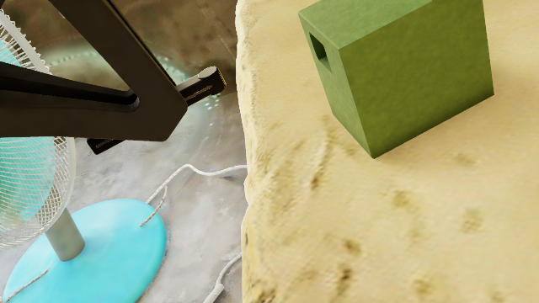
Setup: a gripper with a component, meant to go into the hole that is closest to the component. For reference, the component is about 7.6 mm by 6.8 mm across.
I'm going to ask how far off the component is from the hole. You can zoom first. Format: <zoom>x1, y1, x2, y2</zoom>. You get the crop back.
<zoom>140, 0, 340, 200</zoom>
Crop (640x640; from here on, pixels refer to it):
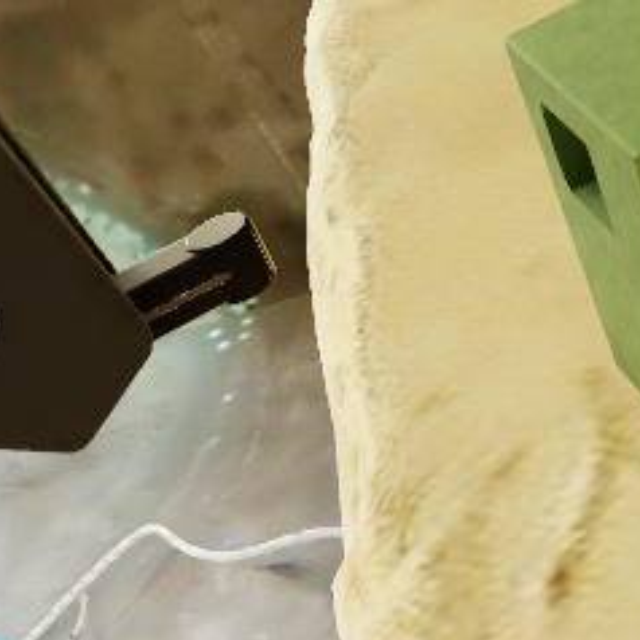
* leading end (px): (261, 240)
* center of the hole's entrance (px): (576, 167)
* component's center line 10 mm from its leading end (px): (172, 287)
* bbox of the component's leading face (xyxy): [242, 206, 282, 278]
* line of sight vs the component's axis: 87°
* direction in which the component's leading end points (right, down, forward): [0.88, -0.48, 0.07]
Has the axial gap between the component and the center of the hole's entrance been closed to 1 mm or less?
no
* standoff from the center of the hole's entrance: 32.0 mm
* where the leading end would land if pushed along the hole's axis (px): (543, 95)
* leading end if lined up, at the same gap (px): (298, 311)
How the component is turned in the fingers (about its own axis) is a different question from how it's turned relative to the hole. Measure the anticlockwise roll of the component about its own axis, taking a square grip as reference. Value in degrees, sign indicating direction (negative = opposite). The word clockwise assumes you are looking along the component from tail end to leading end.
0
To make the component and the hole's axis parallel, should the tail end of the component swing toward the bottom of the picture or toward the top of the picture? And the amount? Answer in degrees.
up, 1°
